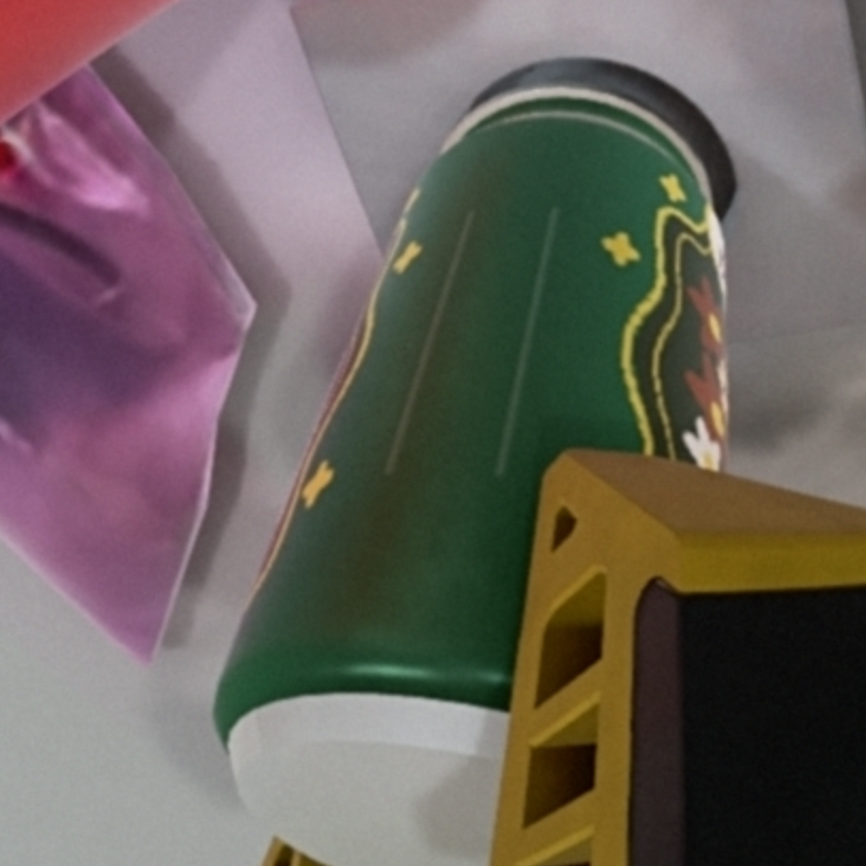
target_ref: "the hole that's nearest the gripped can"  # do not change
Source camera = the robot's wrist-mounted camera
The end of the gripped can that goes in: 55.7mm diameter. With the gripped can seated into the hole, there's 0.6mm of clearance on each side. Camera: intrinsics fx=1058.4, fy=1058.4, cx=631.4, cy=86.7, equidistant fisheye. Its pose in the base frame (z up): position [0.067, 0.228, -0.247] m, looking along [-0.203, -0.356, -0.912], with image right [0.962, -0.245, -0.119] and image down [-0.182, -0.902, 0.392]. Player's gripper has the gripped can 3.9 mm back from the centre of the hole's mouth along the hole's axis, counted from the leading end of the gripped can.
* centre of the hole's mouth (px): (587, 196)
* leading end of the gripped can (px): (571, 205)
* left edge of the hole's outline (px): (446, 148)
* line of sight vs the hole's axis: 31 degrees
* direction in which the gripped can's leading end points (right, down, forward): [0.06, -0.46, 0.89]
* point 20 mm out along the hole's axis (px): (570, 251)
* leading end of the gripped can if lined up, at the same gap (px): (584, 206)
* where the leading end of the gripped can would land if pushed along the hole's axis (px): (574, 195)
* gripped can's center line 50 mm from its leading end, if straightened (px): (514, 371)

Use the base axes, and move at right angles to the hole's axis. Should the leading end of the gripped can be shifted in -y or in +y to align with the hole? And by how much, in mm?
-y, 0.5 mm

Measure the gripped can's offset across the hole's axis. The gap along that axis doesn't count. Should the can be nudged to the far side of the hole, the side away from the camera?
No

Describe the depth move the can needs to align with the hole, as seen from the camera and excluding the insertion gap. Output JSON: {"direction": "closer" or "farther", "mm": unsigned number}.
{"direction": "closer", "mm": 0.9}

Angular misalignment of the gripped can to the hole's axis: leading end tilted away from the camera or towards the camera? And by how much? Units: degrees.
towards, 3 degrees

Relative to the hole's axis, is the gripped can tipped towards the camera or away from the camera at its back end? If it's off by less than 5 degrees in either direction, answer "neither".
neither

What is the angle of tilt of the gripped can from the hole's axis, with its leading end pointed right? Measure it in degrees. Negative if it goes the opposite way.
-5

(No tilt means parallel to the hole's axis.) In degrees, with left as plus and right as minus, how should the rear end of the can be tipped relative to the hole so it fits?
+5°

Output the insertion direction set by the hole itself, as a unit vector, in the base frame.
[0.00, 0.00, -1.00]

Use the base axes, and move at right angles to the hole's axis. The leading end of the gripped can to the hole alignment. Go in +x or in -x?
+x

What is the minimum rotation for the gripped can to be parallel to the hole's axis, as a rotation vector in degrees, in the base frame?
[-5, -2, 0]
